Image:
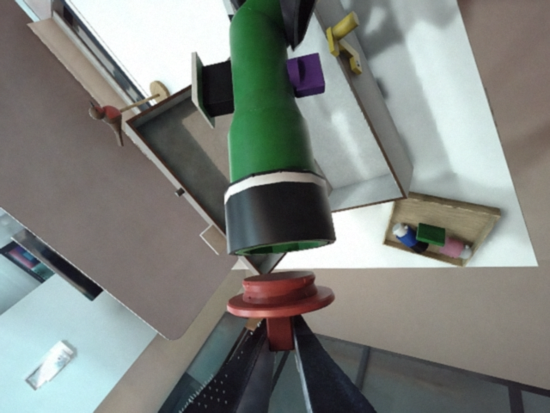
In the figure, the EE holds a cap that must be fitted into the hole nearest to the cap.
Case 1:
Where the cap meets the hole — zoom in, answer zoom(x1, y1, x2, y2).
zoom(200, 190, 360, 350)
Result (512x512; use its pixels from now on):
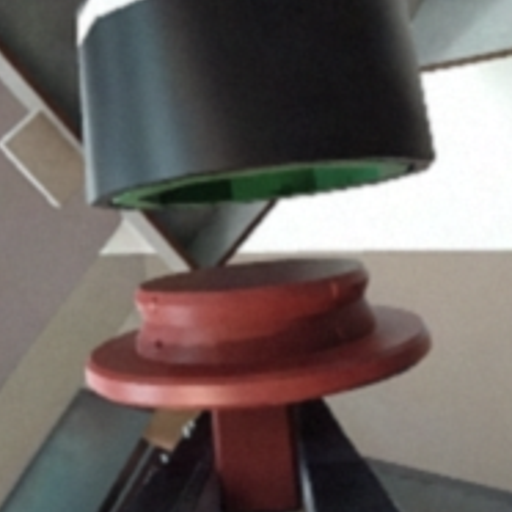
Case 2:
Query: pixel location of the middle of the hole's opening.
[262, 188]
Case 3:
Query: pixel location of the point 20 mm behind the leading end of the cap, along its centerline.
[263, 394]
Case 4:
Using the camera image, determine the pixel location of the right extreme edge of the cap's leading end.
[369, 261]
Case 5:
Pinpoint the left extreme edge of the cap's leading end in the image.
[132, 285]
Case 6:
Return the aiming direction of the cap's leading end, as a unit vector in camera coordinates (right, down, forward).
[-0.10, -0.98, 0.17]
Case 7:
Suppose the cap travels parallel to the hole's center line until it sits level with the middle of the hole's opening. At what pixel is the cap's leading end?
[241, 190]
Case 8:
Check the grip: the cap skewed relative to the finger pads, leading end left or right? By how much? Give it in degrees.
0°
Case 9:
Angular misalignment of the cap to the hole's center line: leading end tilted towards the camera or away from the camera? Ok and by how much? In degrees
6° towards
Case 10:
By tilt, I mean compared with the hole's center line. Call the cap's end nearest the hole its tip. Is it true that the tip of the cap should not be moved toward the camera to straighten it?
Yes
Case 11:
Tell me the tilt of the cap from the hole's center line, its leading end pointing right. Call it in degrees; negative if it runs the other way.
1
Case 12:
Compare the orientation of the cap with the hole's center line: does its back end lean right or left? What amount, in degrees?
1° left
